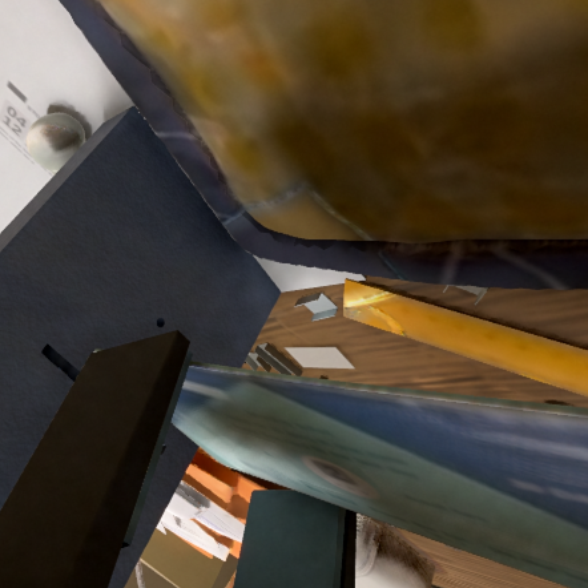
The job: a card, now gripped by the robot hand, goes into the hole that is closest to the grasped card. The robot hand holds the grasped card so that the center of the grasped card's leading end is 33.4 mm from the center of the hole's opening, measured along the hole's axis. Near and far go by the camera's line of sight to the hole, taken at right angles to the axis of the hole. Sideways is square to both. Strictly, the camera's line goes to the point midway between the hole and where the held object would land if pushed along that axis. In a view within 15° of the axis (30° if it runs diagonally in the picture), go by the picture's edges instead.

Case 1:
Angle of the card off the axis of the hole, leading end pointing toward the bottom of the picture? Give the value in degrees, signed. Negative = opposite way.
0

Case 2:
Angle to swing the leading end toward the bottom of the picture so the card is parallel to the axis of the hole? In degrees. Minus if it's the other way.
0

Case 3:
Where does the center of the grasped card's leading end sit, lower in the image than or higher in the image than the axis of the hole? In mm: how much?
higher, 2.2 mm

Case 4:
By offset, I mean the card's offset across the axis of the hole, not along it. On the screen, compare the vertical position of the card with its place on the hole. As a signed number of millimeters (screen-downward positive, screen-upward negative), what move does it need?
+2.2 mm

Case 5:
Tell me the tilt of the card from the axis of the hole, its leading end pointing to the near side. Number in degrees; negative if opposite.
-1

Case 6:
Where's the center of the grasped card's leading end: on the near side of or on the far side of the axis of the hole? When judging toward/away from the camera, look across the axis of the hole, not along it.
near side

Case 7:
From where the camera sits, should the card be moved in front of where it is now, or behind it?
behind
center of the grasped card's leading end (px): (159, 410)
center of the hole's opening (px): (107, 403)
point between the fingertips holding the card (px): (228, 433)
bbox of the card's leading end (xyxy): [93, 351, 216, 460]
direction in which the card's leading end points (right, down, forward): [-0.58, 0.09, 0.81]
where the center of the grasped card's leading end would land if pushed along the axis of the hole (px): (104, 395)
